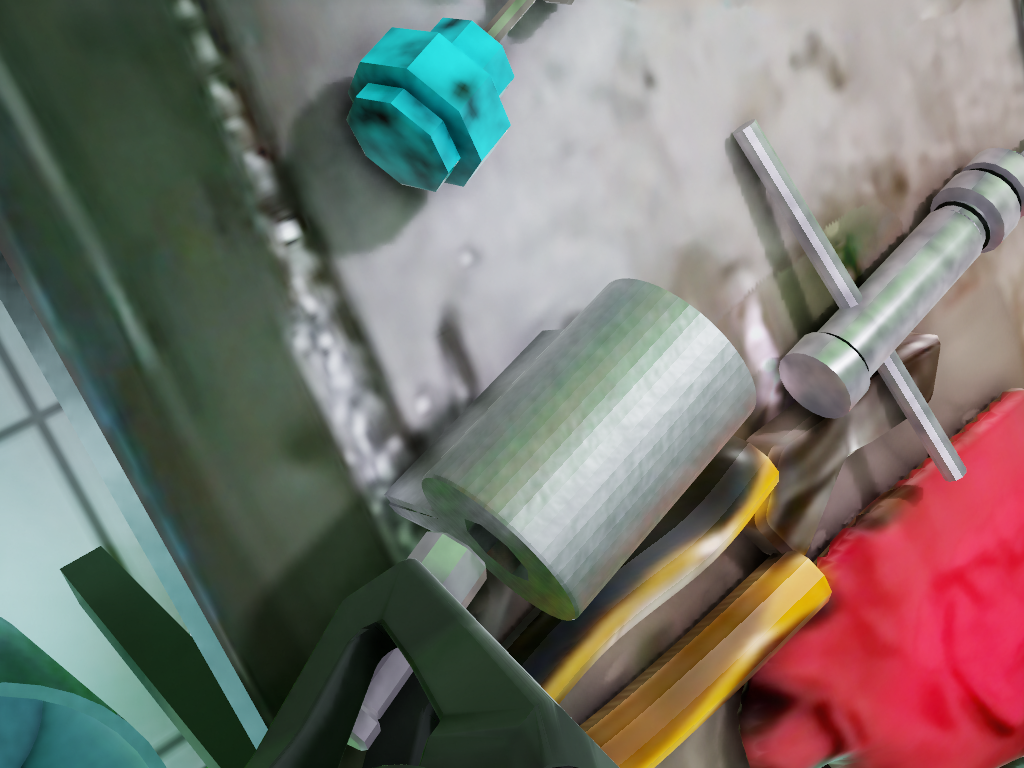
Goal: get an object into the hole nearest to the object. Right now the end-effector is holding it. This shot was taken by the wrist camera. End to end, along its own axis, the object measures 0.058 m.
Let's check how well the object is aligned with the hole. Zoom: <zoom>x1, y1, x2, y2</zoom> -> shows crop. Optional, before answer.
<zoom>290, 420, 560, 690</zoom>
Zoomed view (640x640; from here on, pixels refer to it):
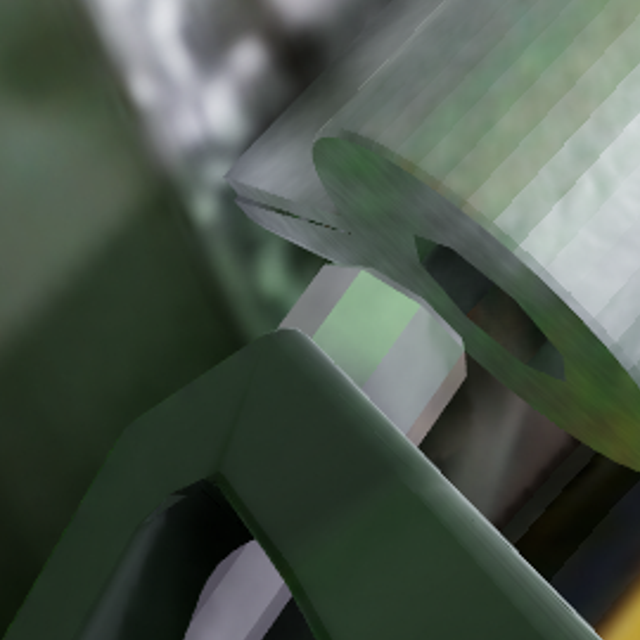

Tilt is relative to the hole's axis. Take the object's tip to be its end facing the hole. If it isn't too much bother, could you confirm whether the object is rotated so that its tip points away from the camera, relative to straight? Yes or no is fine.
Yes

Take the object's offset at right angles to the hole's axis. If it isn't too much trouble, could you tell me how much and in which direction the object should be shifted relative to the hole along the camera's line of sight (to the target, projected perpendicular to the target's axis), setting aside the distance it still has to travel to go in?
4.2 mm away from the camera

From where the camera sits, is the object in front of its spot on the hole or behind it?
in front

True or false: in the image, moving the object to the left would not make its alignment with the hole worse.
False

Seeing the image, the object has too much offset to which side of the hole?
The left

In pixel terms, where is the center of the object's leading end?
(401, 312)

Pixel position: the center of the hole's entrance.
(489, 308)

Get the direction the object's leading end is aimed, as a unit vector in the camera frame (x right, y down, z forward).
[0.54, -0.72, 0.43]

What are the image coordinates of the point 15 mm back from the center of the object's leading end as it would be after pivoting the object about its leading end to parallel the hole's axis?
(250, 477)

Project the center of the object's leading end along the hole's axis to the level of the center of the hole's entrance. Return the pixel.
(452, 256)
